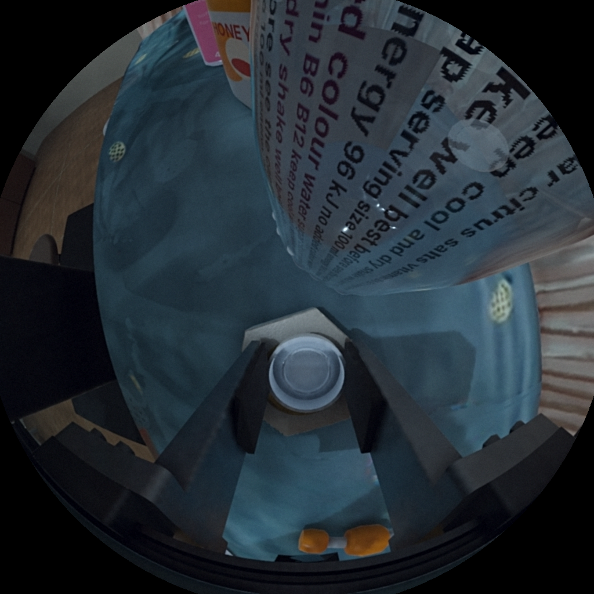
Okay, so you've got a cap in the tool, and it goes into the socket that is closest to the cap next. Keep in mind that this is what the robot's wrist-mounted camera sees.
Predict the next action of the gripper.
Shift the cap 3.3 mm left and 5.5 mm away from the camera. Then push it straight in.
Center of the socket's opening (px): [300, 379]
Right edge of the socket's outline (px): [338, 376]
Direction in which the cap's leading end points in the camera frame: [0.03, 0.04, 1.00]
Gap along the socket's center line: 0.6 mm
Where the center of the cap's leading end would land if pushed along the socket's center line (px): [306, 368]
